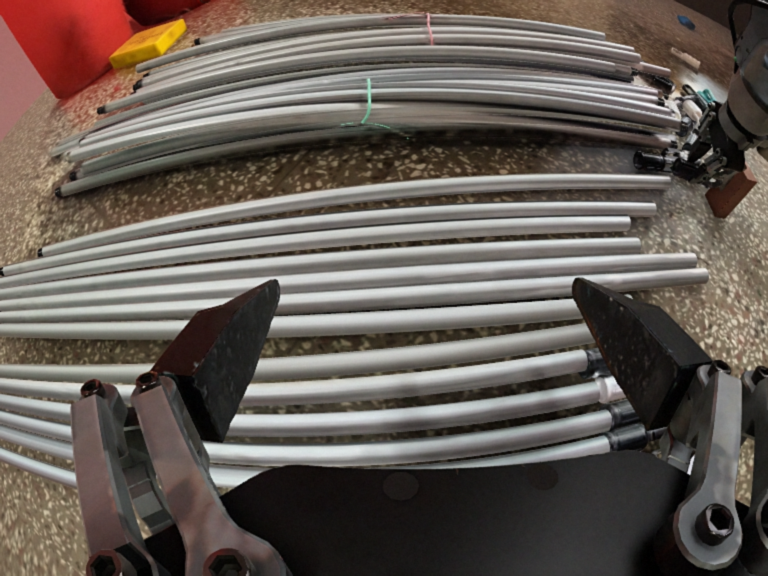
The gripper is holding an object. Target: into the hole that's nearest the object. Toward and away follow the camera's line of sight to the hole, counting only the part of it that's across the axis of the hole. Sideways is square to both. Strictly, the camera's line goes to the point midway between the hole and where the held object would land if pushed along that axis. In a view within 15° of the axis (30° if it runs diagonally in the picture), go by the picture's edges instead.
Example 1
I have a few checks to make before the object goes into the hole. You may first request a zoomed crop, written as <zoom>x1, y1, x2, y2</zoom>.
<zoom>650, 150, 750, 250</zoom>
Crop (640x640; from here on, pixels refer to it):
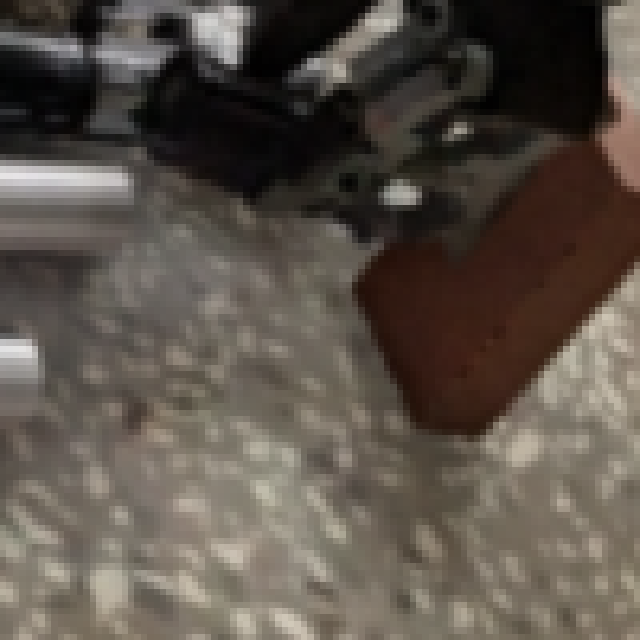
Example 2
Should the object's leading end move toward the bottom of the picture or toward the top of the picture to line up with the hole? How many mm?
up, 7.0 mm
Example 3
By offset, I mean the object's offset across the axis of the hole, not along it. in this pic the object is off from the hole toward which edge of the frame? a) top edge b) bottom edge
b
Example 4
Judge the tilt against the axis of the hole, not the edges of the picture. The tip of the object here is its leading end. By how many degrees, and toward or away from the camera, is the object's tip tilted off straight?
11.4 degrees, toward the camera.
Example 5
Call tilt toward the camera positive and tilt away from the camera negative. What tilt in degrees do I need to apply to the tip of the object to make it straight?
-11.4°
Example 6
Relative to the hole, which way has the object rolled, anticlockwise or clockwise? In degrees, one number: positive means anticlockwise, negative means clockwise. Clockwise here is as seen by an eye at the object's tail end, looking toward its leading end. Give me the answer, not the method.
-17.8
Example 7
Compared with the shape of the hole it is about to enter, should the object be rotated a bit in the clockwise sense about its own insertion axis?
No
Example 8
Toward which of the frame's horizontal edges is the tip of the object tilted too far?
Toward the bottom edge
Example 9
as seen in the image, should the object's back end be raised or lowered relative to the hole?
it should be lowered.
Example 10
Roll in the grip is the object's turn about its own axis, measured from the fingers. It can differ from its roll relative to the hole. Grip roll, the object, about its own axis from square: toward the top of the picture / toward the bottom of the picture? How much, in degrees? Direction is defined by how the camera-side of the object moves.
up, 2.3°
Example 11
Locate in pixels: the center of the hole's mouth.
(482, 192)
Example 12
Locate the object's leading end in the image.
(444, 213)
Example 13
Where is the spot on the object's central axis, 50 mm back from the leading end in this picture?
(284, 143)
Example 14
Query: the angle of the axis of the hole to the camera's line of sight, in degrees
43.1°
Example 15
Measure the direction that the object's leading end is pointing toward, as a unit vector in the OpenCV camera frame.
[0.96, 0.23, -0.19]
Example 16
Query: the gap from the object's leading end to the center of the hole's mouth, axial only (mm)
15.5 mm
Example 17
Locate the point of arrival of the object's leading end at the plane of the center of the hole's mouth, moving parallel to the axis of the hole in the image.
(484, 223)
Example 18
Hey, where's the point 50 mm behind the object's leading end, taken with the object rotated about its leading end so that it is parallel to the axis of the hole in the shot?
(303, 180)
